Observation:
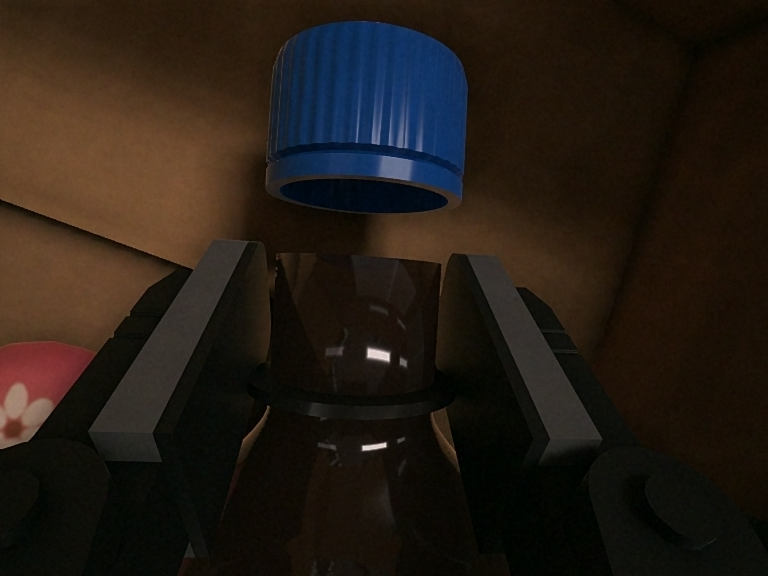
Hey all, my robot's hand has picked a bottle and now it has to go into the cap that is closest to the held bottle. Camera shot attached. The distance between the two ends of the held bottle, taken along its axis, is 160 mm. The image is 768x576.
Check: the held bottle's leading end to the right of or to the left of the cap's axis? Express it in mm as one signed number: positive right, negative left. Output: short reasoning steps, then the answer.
Leading end at [360, 259], cap at [364, 198]
Gap along the axis ≈ 9.5 mm
Pushed straight in, it lands at [363, 198]
Its miss has a component of 0.9 px left
Scale that way ≈ 6.44 px/mm
Offset = 0.9 / 6.44 = 0.1 mm
=> -0.1
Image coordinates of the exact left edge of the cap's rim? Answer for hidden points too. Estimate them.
[280, 192]
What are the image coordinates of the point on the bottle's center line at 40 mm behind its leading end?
[344, 513]
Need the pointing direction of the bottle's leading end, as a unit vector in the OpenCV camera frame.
[0.06, -1.00, -0.02]
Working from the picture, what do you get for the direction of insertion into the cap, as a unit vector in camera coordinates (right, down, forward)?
[0.06, -1.00, -0.02]
